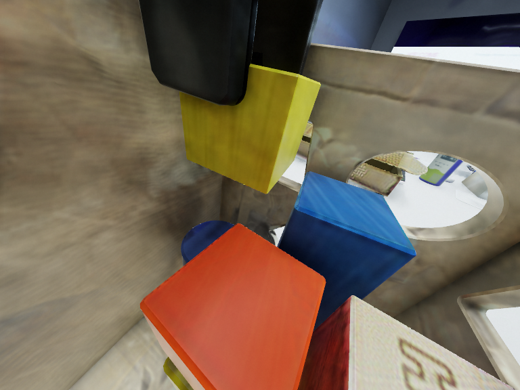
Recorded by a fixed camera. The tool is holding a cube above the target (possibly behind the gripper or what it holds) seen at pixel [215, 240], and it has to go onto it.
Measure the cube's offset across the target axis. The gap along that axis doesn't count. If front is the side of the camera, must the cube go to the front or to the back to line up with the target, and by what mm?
To the front, 6.5 mm.
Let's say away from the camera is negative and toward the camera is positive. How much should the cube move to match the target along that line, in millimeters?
+6.5 mm
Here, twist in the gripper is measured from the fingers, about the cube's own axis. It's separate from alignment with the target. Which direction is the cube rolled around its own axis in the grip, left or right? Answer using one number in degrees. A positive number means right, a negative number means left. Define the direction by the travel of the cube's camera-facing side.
4
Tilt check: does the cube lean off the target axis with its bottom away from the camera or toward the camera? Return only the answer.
Away
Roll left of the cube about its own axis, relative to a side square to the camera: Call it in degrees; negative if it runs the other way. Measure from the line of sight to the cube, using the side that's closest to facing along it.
26
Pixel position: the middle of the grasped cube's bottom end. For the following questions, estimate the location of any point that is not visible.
[247, 160]
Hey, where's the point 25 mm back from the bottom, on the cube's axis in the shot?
[258, 78]
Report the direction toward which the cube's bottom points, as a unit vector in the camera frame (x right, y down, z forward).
[-0.18, 0.78, 0.60]
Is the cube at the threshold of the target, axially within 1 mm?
No
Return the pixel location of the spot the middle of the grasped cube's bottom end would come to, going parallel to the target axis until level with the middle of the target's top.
[235, 231]
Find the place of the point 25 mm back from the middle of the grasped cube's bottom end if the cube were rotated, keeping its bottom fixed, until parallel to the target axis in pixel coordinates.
[260, 78]
